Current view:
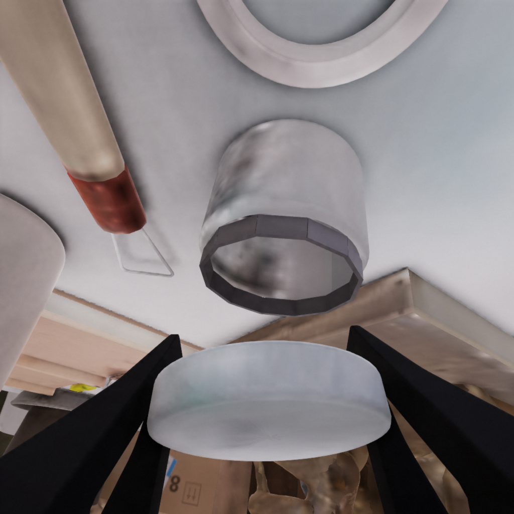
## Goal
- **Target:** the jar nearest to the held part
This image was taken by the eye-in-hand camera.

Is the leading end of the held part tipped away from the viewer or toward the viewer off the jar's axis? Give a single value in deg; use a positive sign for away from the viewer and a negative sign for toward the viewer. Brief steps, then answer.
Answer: If it were straight, the held part would be seen about 79° from end-on
It's seen about 70° from end-on
Its tail end leans 79 - 70 = 9° toward the viewer, so its leading end points away from the viewer
Final answer: 9

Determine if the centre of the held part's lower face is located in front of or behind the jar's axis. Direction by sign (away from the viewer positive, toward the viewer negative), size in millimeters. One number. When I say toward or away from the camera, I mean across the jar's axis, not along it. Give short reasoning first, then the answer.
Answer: Leading end at (267, 393), jar at (278, 283)
Gap along the axis ≈ 35.5 mm
Pushed straight on, it lands at (278, 282)
Its miss has a component of 1.1 px toward the viewer
Scale that way ≈ 1.47 px/mm
Offset = 1.1 / 1.47 = 0.7 mm
Final answer: -0.7

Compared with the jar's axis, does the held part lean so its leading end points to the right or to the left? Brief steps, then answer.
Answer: Leading end at (267, 393)
10 mm back along its center line: (268, 434)
If it were straight, that would be at (263, 434)
The difference has a component of 5.4 px to the right
At about 3.91 px/mm, that's 5.4 / 3.91 = 1.4 mm
Its tail end leans asin(1.4 / 10) = 8° that way, so its leading end points to the left
Final answer: Left

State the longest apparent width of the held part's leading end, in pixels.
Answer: 226 px

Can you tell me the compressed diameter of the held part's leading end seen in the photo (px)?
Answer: 85 px

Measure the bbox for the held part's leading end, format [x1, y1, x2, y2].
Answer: [154, 340, 380, 425]

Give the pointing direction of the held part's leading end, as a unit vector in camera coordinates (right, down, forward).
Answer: [-0.02, -0.74, 0.68]

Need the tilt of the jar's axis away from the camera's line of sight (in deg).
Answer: 60 deg

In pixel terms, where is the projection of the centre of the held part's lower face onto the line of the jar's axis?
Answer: (267, 394)

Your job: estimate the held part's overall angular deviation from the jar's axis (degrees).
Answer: 12 deg
